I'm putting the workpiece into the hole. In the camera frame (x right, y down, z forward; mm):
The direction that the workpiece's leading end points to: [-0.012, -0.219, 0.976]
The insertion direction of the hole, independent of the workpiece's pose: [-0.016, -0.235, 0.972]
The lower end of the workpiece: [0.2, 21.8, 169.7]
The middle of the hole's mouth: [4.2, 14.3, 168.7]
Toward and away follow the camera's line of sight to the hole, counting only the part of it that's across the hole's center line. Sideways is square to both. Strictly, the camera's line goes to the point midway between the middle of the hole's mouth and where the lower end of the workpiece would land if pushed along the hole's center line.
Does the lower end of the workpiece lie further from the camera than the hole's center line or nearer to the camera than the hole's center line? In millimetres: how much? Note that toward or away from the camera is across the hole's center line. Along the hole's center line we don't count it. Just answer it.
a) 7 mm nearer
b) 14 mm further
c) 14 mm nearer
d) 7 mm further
d
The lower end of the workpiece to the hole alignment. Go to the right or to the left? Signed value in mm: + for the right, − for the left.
5
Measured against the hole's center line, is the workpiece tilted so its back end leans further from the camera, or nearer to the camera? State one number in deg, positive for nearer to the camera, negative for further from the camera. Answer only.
1
